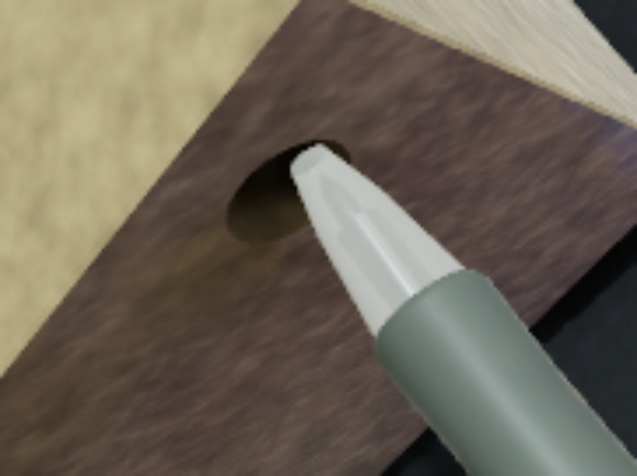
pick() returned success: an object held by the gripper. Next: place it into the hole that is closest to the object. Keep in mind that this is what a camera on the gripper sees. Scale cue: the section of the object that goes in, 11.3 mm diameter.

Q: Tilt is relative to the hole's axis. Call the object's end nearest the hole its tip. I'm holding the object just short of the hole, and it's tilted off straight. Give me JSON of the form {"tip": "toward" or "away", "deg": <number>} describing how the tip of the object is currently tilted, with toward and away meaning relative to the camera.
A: {"tip": "toward", "deg": 6}
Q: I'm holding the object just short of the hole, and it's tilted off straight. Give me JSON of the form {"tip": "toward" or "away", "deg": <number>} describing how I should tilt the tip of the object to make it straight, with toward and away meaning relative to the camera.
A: {"tip": "away", "deg": 6}
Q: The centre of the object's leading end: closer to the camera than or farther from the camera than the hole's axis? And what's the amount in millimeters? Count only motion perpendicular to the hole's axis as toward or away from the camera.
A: 3 mm closer
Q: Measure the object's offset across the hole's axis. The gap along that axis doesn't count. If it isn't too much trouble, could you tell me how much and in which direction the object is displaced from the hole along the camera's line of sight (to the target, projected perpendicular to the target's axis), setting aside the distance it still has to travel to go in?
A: 3 mm toward the camera
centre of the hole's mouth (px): (289, 193)
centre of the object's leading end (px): (308, 160)
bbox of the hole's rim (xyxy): [225, 139, 351, 243]
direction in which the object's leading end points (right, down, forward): [-0.59, -0.77, 0.24]
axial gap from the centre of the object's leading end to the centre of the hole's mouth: 0 mm
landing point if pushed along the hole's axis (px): (305, 156)
